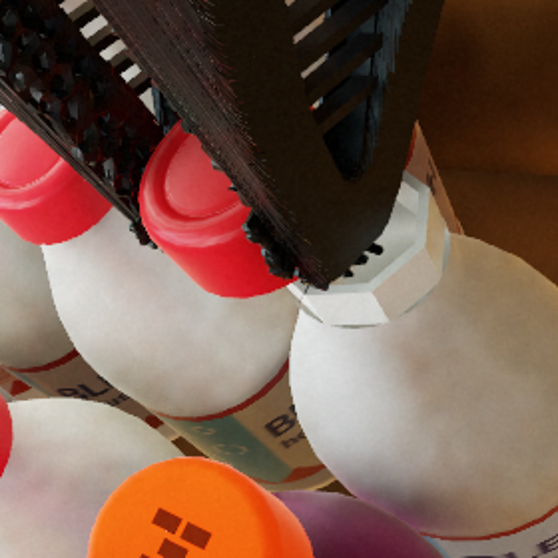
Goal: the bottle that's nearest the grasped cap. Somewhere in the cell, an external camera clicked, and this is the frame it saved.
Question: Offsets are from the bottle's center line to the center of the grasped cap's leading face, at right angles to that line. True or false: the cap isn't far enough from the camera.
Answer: False

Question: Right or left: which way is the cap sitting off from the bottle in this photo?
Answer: left

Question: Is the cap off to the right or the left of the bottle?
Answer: It's off to the left.

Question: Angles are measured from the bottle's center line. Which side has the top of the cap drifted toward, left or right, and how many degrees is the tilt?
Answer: Left, 5°

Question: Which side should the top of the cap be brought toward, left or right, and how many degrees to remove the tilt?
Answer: Right, 5°

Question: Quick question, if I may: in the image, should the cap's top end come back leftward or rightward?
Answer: It should come back 5° rightward.

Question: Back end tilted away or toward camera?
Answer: away

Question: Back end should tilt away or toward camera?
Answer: toward
